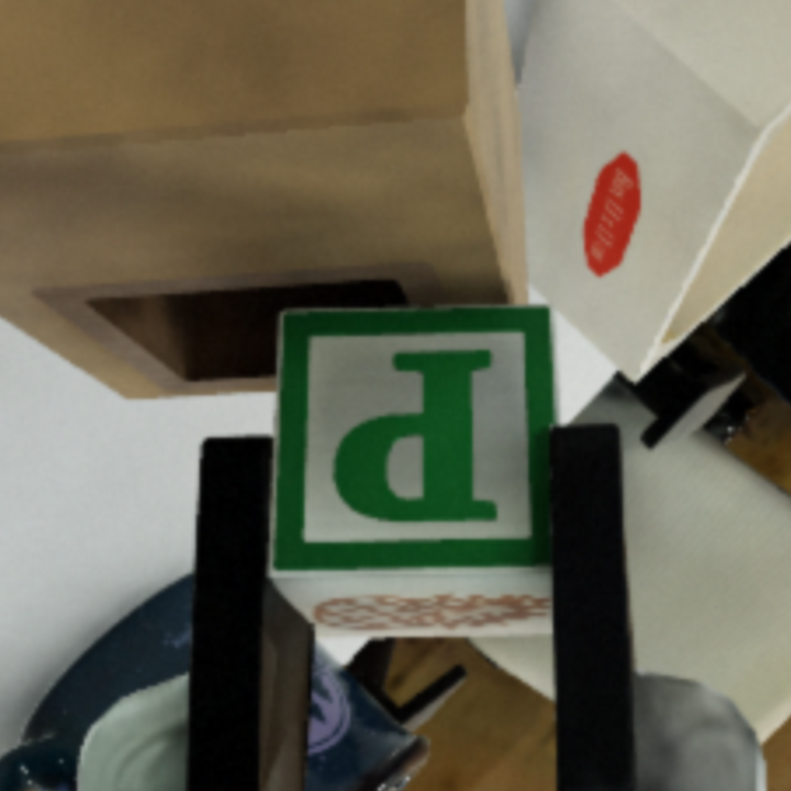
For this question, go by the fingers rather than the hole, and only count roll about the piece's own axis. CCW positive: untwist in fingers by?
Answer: +6°
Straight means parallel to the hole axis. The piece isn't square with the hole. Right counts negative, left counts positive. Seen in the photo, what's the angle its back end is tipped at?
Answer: 2°
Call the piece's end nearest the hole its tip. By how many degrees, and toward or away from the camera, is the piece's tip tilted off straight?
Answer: 8 degrees, away from the camera.
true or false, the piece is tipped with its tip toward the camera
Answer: false
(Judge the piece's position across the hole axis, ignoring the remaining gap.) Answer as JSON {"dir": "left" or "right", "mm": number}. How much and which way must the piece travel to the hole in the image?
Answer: {"dir": "left", "mm": 16.8}
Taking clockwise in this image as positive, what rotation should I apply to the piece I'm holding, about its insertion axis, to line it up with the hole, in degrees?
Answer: -6°
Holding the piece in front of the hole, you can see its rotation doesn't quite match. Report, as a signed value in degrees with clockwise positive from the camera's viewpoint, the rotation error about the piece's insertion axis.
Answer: +6 degrees
